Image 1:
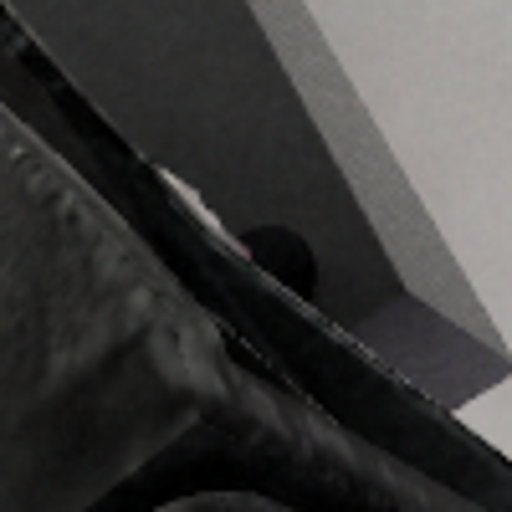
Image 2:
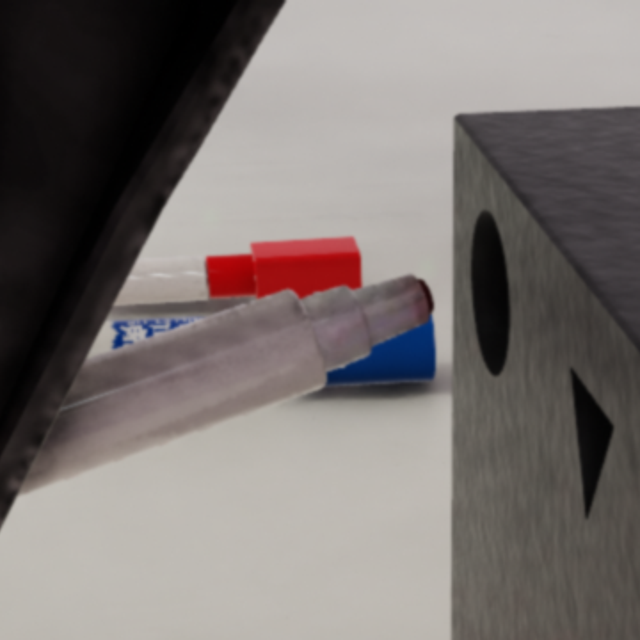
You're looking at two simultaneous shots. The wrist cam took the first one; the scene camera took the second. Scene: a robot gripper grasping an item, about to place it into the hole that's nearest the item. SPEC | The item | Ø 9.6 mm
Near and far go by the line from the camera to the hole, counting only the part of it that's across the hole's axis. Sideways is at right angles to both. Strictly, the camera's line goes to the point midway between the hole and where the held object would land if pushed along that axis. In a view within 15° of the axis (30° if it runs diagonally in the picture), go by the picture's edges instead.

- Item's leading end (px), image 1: [243, 267]
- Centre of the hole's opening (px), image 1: [262, 282]
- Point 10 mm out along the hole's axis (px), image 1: [221, 258]
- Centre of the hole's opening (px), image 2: [489, 293]
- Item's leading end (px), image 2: [429, 294]
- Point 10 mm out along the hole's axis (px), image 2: [387, 300]
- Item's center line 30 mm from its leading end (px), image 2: [132, 399]
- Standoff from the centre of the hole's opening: 5.8 mm
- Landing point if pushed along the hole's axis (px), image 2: [488, 290]
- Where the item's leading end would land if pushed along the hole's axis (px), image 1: [266, 280]
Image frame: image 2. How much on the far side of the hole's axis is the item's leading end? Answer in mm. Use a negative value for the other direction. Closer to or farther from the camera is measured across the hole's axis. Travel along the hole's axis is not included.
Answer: 0.5
